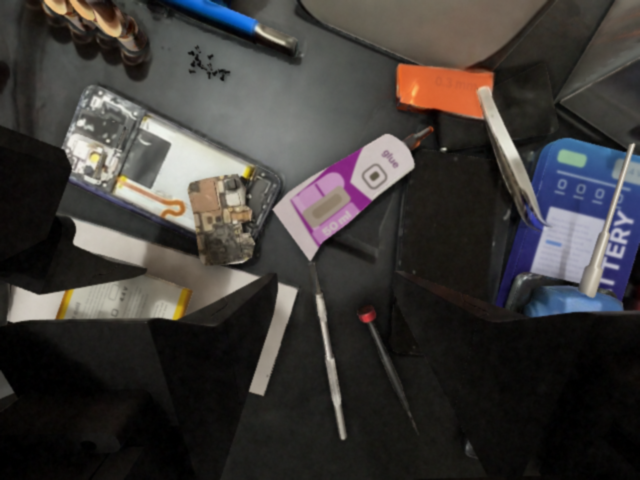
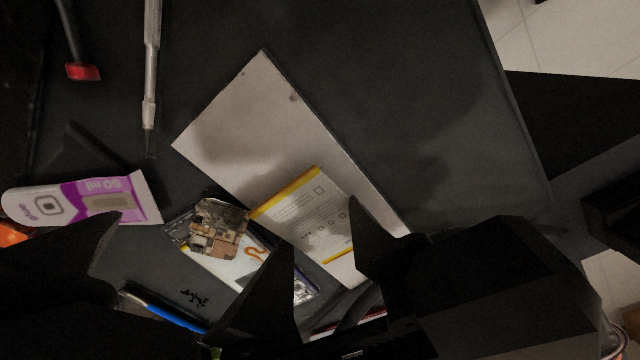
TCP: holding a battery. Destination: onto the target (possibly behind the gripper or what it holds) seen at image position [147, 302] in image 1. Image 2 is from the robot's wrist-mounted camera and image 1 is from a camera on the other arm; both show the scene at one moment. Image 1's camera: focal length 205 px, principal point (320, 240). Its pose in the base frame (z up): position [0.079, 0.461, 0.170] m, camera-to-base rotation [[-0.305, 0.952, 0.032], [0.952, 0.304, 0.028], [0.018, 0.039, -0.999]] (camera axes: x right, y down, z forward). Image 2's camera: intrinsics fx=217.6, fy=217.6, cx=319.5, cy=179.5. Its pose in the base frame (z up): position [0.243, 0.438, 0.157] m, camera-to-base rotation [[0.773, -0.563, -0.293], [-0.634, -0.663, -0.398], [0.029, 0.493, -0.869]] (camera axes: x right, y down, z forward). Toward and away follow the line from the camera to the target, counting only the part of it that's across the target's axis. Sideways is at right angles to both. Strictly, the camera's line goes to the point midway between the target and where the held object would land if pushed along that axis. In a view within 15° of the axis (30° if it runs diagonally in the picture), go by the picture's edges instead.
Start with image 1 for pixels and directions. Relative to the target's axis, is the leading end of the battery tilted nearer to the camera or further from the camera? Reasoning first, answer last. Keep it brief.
If it were straight, the battery would be seen about 46° from end-on
It's seen about 49° from end-on
Its rear end leans 49 - 46 = 3° further from the camera, so its leading end points nearer to the camera
Final answer: nearer
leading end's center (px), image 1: (123, 314)
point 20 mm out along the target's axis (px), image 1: (124, 312)
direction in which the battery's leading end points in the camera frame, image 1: [0.08, 0.06, 0.99]
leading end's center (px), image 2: (320, 221)
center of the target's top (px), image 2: (318, 206)
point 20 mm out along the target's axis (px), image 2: (319, 222)
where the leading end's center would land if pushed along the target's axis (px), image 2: (319, 206)
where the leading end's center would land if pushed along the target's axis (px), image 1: (146, 304)
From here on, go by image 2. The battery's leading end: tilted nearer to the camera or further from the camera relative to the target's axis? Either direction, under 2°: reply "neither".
nearer
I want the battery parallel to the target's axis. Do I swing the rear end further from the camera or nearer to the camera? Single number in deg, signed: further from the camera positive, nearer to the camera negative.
-8
